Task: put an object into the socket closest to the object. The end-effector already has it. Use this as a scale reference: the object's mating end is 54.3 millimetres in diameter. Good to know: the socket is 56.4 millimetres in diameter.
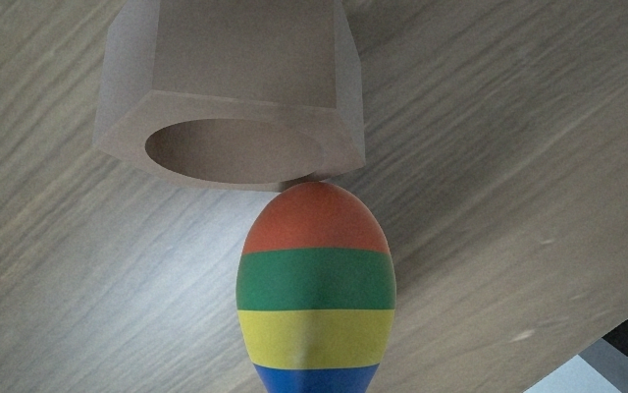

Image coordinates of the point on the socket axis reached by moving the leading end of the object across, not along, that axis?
(238, 159)
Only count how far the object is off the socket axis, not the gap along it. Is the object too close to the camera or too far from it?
Too far
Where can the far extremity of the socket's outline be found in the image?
(245, 184)
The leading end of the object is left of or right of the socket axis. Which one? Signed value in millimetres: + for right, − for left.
+27
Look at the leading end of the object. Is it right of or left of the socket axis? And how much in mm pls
right, 27 mm
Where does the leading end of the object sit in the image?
(315, 184)
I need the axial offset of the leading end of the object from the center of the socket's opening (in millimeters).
0 mm
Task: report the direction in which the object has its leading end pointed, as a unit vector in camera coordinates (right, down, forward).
[-0.01, -0.96, 0.29]
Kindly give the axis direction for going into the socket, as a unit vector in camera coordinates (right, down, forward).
[-0.01, -0.96, 0.27]
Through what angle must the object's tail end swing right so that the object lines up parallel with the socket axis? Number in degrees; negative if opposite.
0
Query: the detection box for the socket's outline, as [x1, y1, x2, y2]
[145, 118, 326, 183]
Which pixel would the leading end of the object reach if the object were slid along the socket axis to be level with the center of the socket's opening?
(315, 183)
